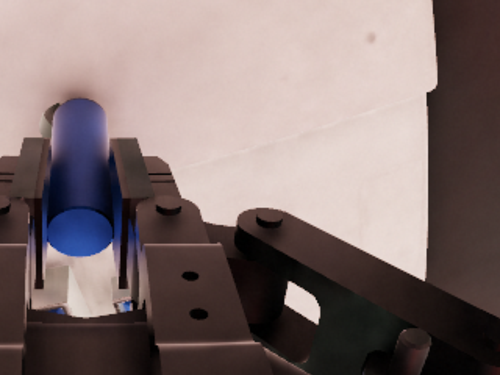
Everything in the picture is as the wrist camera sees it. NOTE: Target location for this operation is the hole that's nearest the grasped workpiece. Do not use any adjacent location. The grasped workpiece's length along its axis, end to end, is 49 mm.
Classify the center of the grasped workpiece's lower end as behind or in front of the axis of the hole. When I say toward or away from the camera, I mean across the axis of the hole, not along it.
In front
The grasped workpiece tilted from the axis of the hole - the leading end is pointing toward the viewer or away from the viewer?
Toward
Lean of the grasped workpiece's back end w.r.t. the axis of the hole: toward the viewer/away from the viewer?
Away
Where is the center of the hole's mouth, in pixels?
(68, 127)
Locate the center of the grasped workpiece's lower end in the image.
(80, 120)
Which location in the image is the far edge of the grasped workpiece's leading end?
(79, 143)
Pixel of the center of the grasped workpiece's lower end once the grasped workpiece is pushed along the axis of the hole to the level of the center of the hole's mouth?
(80, 117)
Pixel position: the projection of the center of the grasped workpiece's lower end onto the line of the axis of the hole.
(67, 131)
